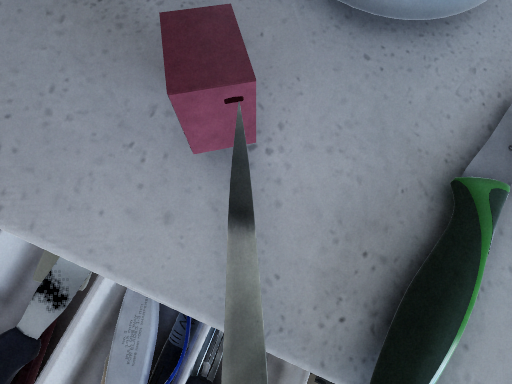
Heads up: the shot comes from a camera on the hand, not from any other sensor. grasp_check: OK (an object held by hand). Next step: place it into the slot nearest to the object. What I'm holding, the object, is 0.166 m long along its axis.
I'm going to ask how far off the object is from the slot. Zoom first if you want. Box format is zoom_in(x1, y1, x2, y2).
zoom_in(160, 10, 340, 190)
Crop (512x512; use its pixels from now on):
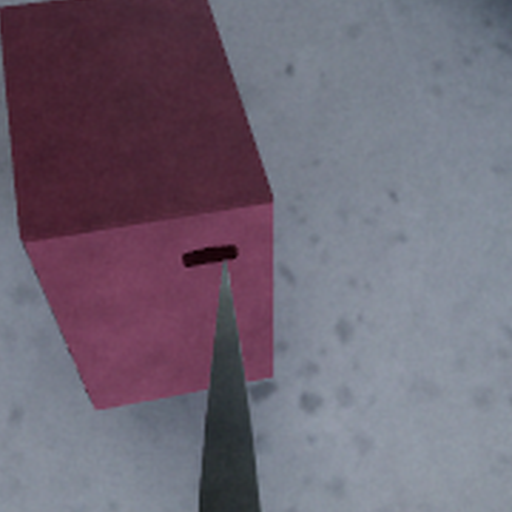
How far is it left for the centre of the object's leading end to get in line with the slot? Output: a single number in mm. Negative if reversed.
1.2
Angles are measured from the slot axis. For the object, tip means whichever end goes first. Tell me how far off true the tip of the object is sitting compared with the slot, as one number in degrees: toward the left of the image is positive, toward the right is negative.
-12°
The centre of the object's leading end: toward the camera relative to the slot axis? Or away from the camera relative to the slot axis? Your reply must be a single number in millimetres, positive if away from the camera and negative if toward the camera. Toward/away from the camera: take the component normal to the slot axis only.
-3.9
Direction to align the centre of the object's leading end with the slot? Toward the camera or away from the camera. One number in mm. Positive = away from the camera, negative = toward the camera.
3.9
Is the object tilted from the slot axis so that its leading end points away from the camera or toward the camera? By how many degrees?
Toward, 7°
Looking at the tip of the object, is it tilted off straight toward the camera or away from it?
Toward
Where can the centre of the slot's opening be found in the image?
[210, 255]
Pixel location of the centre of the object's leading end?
[225, 261]
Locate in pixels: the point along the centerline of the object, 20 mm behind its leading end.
[228, 481]
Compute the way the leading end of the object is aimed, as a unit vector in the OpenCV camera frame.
[-0.03, -0.96, 0.28]
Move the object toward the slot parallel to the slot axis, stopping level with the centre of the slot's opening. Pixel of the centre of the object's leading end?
[213, 218]
